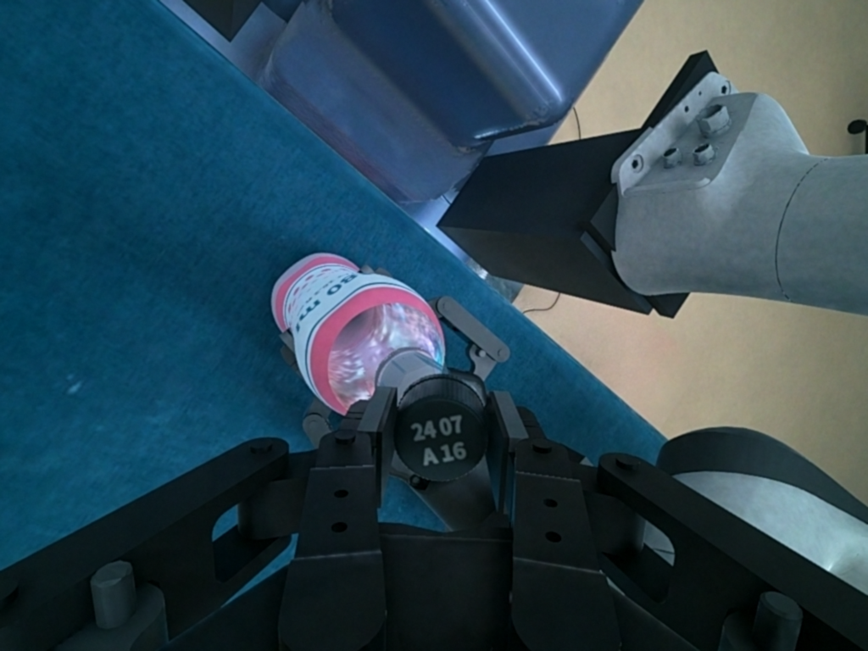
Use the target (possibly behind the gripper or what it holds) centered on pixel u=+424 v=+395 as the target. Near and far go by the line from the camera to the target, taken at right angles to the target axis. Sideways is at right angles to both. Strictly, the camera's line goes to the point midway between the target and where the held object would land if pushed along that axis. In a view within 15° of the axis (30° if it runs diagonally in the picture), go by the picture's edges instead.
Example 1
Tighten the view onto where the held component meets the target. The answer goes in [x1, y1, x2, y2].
[360, 310, 520, 470]
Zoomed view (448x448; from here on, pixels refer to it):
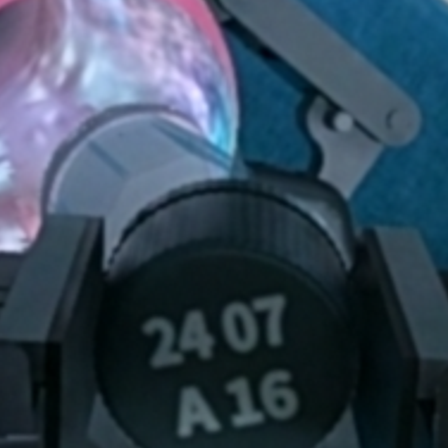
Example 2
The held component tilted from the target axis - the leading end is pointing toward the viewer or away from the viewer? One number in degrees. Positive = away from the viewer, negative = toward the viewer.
18
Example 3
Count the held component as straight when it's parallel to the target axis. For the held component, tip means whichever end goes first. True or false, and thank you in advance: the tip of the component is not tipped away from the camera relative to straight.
False
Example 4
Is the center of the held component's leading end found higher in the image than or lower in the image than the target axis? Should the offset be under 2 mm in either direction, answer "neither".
neither
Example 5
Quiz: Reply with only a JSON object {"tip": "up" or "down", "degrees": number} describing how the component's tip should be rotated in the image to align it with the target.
{"tip": "down", "degrees": 19}
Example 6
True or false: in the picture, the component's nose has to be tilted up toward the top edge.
False
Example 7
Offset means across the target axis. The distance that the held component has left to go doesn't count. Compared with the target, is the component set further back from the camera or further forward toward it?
Further back
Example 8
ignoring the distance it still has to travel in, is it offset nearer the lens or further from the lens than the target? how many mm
further from the lens, 6 mm
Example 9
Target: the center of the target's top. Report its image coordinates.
[179, 239]
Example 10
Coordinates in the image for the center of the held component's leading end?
[226, 293]
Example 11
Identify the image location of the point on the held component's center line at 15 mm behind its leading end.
[225, 351]
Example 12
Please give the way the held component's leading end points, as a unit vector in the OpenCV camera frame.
[0.02, -0.25, 0.97]
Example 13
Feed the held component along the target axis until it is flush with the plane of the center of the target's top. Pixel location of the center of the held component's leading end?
[202, 270]
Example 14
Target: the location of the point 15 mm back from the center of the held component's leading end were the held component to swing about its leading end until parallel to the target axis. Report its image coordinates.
[283, 346]
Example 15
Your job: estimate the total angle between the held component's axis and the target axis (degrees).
26°
